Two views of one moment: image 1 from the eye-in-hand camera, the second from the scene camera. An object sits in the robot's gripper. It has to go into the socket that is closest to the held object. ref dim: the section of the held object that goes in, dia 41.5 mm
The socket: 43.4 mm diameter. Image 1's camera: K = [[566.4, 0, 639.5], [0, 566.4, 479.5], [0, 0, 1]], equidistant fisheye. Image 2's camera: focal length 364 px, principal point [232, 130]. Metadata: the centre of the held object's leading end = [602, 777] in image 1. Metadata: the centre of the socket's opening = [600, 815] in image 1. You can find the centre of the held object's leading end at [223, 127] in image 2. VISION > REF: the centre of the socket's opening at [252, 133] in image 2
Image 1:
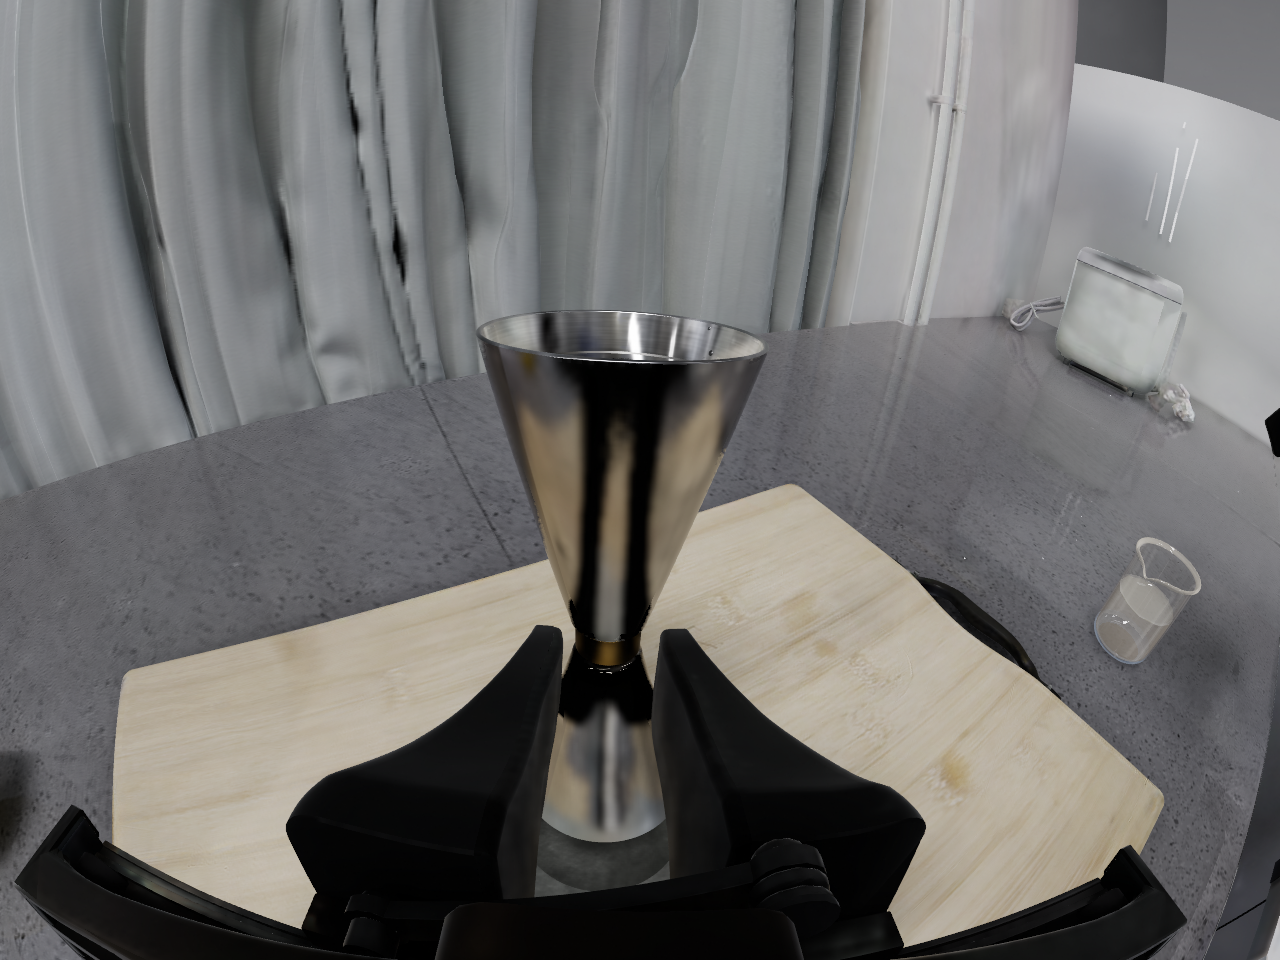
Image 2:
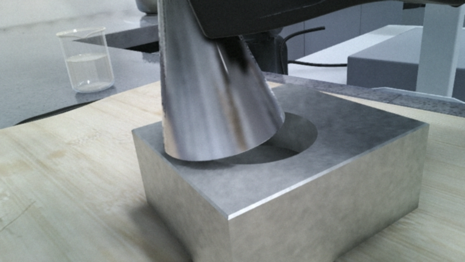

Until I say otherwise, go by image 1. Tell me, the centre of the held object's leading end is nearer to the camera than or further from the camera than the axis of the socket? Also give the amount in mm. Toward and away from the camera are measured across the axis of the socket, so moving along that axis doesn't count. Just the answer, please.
further, 10 mm
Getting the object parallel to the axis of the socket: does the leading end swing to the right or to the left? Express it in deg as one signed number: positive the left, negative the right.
-1
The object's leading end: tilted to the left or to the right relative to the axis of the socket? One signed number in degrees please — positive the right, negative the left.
-1
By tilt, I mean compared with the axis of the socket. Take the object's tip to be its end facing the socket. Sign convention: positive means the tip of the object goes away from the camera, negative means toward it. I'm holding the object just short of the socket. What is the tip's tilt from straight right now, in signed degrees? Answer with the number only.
-9
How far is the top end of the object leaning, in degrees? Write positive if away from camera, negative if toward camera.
+9°
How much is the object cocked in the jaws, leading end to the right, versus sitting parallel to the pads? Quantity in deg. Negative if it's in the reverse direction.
+1
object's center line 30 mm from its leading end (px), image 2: [198, 39]
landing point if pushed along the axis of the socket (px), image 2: [224, 138]
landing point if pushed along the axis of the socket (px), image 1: [602, 783]
